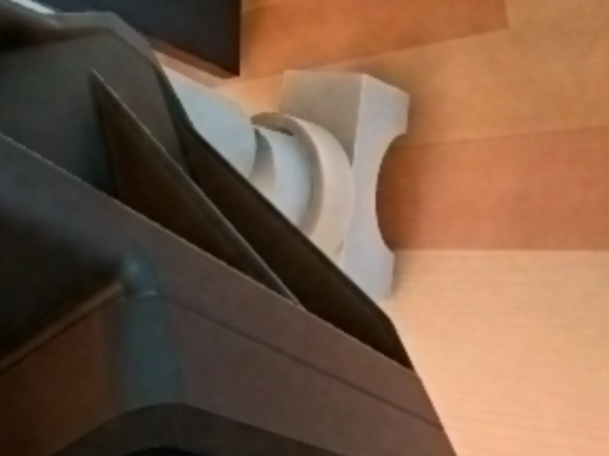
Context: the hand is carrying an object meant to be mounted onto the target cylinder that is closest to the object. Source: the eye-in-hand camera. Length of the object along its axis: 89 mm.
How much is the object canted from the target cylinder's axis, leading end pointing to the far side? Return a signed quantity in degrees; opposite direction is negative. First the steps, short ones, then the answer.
If it were straight, the object would be seen about 44° from end-on
It's seen about 29° from end-on
Its back end leans 44 - 29 = 15° to the near side, so its leading end points to the far side
=> 15
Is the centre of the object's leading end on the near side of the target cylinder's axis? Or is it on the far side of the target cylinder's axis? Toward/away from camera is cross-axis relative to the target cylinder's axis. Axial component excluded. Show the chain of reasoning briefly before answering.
Leading end at (206, 149), target cylinder at (231, 178)
Gap along the axis ≈ 5.3 mm
Pushed straight on, it lands at (219, 152)
Its miss has a component of 16.6 px to the far side
Scale that way ≈ 2.83 px/mm
Offset = 16.6 / 2.83 = 5.9 mm
=> Far side
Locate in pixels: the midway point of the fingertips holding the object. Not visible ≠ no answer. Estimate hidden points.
(61, 76)
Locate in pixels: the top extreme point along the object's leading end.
(217, 94)
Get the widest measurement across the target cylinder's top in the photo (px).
119
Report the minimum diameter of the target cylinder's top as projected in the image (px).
83
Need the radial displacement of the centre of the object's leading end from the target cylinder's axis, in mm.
8.4
